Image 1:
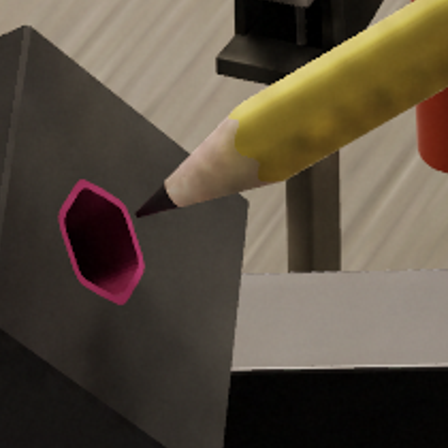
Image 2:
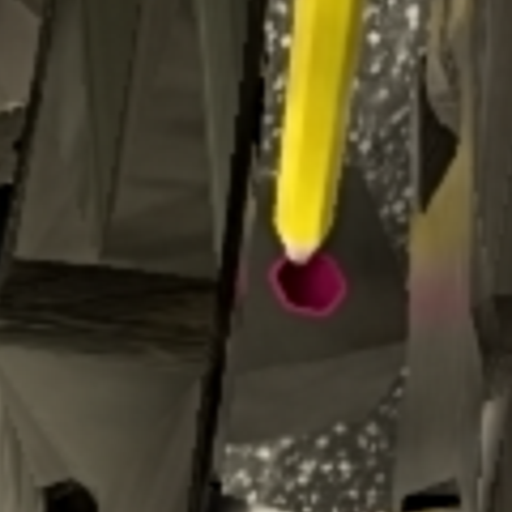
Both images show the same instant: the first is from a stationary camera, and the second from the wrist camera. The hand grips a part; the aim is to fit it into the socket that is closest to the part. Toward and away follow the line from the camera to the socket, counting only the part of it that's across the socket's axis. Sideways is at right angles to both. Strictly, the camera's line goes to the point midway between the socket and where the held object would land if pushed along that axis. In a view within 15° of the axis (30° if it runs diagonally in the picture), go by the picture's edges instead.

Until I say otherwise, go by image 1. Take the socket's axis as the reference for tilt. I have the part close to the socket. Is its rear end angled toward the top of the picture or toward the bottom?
Top
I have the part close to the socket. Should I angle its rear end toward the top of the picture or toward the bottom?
Bottom
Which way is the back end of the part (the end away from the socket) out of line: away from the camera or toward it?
Away from the camera
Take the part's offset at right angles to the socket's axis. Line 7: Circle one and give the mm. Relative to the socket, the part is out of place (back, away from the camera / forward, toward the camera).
Back, away from the camera, 2 mm
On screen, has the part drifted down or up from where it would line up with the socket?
Up
